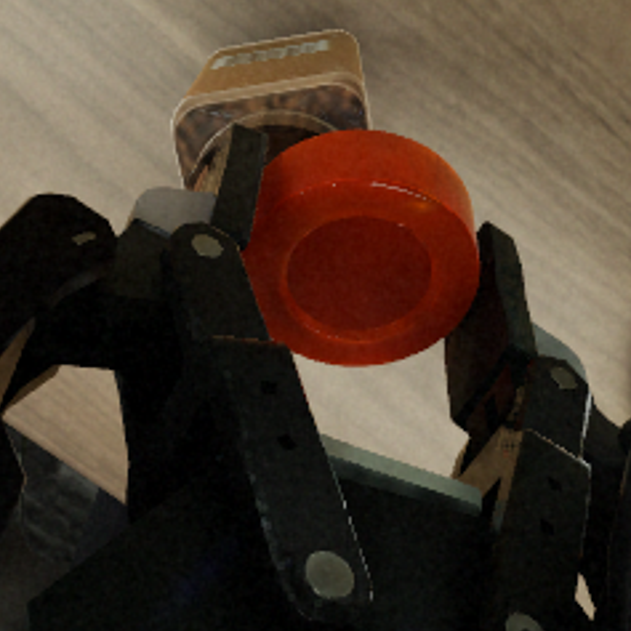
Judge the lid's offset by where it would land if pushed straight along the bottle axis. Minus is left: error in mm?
16 mm

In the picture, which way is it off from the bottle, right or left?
right

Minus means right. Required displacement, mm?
16 mm

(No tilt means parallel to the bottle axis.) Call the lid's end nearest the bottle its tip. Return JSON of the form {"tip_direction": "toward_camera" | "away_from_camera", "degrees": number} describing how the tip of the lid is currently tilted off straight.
{"tip_direction": "toward_camera", "degrees": 18}

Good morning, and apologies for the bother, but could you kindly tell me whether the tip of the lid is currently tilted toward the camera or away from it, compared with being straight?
Toward

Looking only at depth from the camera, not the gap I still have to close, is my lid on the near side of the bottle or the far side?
It's on the near side.

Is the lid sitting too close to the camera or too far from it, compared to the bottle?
Too close
